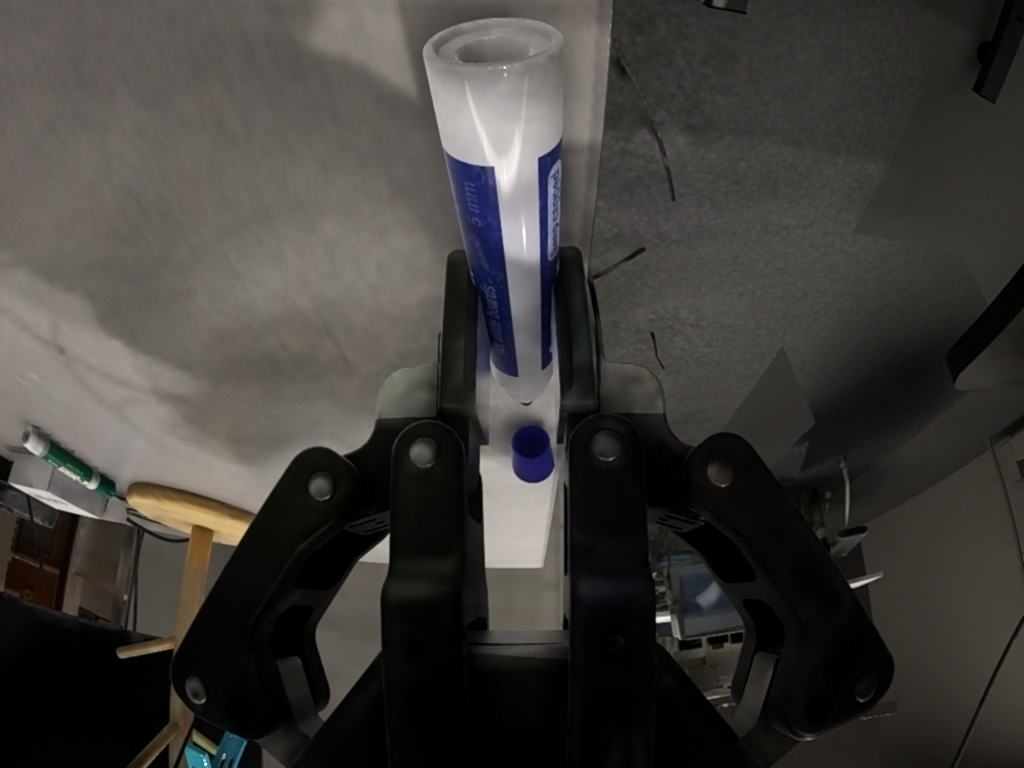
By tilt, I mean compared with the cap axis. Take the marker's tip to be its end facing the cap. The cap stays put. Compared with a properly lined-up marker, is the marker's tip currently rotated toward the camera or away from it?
The tip is rotated 6° away from the camera.

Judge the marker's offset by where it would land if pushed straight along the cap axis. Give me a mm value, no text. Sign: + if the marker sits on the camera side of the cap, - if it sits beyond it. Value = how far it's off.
3.2
